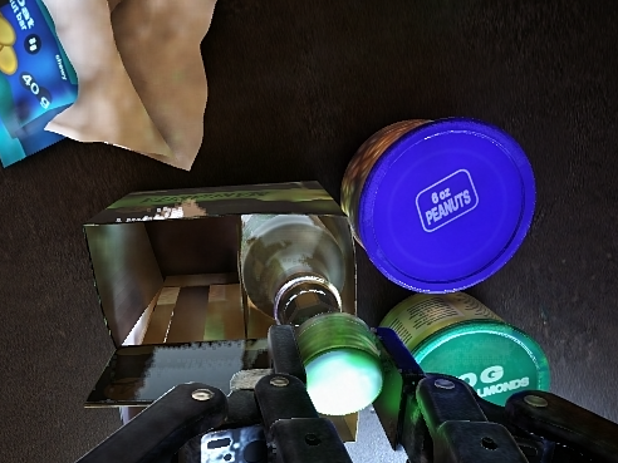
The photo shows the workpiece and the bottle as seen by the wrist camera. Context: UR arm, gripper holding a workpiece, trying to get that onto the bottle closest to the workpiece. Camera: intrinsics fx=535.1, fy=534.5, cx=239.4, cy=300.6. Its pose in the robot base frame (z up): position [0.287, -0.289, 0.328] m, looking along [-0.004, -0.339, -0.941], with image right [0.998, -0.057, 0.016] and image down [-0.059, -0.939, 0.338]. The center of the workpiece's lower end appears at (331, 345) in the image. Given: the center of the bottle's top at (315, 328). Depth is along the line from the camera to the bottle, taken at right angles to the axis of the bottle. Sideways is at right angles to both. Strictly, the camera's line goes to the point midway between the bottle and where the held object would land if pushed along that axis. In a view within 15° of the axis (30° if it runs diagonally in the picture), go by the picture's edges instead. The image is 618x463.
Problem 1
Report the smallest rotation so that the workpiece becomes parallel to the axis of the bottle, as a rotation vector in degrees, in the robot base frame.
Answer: [-12, 2, 0]
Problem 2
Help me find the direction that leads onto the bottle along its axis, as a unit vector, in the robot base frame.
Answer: [0.00, 0.00, -1.00]
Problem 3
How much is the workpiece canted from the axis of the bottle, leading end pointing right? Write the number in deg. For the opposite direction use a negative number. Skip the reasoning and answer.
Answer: 6
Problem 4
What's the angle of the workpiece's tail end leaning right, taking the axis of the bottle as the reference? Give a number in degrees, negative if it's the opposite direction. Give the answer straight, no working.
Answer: -6
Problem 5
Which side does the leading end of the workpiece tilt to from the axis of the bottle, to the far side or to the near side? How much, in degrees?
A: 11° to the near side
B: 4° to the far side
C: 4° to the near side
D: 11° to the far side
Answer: A
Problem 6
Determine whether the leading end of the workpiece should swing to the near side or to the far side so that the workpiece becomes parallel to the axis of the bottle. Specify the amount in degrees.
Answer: far side, 11°
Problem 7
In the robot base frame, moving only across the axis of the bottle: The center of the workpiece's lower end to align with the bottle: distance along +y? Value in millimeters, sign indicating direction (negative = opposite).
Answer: -0.9
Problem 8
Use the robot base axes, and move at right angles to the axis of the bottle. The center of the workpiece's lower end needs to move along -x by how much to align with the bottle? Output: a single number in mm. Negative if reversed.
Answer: 2.6
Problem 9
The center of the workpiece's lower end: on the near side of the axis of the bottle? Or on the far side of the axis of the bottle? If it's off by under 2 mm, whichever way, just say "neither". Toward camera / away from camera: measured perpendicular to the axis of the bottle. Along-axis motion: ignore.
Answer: neither
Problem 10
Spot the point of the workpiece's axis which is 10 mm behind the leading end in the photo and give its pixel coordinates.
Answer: (336, 366)
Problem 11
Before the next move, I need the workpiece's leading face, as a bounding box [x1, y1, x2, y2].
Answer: [290, 311, 373, 377]
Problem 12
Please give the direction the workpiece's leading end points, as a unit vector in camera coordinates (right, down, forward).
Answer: [0.00, -0.53, 0.85]
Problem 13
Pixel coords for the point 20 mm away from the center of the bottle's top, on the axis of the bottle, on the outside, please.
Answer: (324, 353)
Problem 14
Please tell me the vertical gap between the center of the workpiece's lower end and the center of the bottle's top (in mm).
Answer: 16.4 mm
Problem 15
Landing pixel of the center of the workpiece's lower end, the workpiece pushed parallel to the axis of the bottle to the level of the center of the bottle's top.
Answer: (322, 325)
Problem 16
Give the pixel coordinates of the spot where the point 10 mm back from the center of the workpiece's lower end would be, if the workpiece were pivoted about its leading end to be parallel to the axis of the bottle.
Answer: (337, 359)
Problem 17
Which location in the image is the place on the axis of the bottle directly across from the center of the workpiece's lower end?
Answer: (322, 349)
